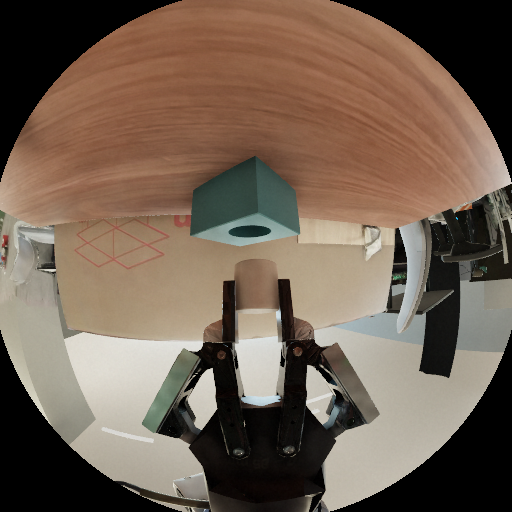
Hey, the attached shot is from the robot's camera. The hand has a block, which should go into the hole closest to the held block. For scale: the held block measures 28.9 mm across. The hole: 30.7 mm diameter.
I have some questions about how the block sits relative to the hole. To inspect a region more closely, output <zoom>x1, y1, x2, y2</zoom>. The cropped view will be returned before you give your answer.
<zoom>180, 180, 320, 320</zoom>
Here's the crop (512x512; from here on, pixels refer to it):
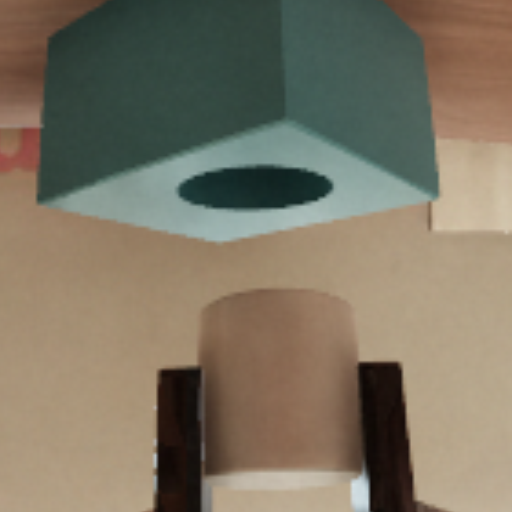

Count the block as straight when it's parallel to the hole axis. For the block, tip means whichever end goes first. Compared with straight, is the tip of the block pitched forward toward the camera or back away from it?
The tip is pitched back away from the camera.

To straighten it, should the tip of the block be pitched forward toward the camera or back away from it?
The tip should be pitched forward toward the camera.

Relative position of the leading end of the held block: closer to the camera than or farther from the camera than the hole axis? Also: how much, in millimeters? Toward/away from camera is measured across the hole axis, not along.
Hard to tell from this view: probably between 7.0 mm closer and 4.0 mm farther. I'd look again from closer, or from another side.
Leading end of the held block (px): (277, 317)
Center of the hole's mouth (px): (255, 190)
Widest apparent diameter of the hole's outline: 157 px
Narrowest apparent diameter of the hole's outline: 44 px
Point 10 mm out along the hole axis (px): (257, 241)
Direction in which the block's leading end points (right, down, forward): [-0.03, -0.92, 0.40]
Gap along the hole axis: 25.1 mm
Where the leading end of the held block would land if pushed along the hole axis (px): (271, 184)
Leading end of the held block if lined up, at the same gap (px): (260, 320)
